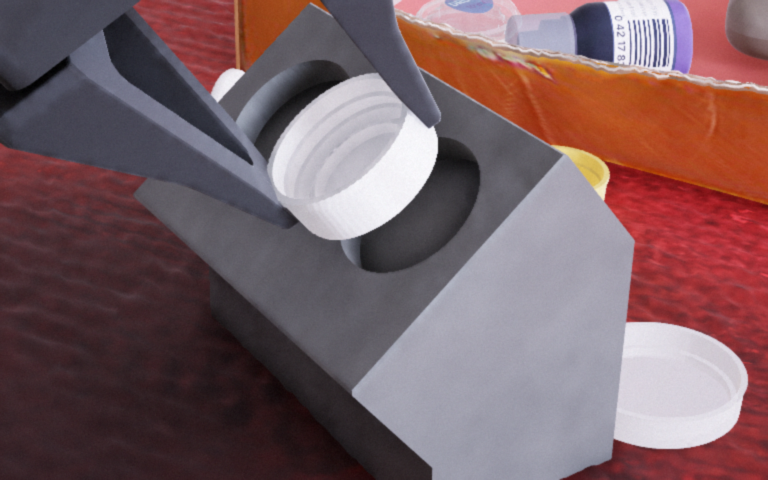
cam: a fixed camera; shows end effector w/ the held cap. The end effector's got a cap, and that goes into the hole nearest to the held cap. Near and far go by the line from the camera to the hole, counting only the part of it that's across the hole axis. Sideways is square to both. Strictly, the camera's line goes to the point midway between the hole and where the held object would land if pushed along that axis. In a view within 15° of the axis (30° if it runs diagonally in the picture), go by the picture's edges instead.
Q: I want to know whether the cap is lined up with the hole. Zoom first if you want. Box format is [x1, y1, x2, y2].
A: [280, 80, 550, 350]
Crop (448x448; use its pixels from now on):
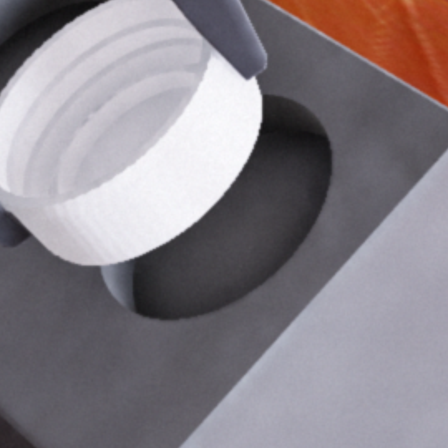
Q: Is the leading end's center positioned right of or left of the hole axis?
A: left
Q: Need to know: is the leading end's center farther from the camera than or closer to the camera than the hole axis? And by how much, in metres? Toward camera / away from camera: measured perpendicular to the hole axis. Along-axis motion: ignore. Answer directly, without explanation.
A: 0.0017 m closer
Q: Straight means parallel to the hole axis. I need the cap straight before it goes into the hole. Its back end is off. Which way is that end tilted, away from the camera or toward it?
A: Away from the camera.
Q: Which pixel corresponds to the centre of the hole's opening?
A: (213, 204)
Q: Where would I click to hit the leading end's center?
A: (154, 165)
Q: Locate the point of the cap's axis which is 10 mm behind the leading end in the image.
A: (109, 114)
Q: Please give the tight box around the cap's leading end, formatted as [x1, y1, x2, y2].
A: [46, 64, 267, 271]
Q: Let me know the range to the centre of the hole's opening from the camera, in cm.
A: 36.0 cm
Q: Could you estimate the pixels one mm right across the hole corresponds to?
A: 7.8
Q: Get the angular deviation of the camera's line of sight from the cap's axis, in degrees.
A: 56.5
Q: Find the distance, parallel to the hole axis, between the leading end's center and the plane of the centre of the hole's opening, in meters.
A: 0.0128 m
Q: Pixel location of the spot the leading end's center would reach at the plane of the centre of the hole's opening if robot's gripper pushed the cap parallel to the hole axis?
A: (207, 222)
